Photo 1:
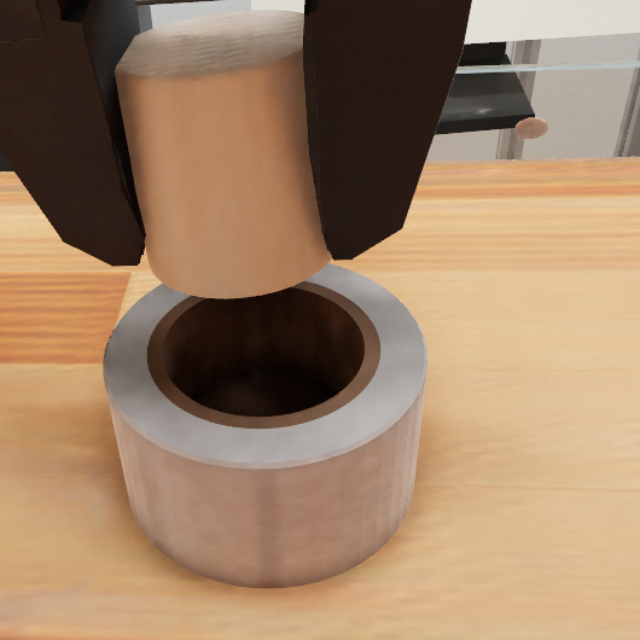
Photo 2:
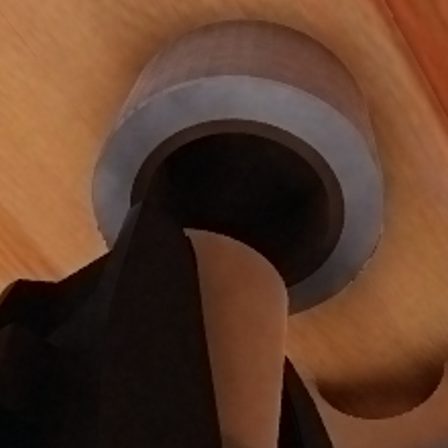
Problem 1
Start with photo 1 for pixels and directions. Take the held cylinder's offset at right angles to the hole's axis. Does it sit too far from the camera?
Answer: Yes.
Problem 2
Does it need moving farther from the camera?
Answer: No.
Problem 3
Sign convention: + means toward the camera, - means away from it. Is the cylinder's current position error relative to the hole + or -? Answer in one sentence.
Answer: The error is -.
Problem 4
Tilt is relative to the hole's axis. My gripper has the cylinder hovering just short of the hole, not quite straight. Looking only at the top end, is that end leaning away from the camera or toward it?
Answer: Away from the camera.
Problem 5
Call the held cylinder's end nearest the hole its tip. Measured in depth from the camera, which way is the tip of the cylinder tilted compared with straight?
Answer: Toward the camera
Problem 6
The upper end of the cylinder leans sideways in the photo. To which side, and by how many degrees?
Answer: Left, 4°
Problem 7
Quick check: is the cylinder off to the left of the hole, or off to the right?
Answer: It's off to the left.
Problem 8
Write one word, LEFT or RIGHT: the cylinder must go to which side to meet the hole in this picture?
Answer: RIGHT
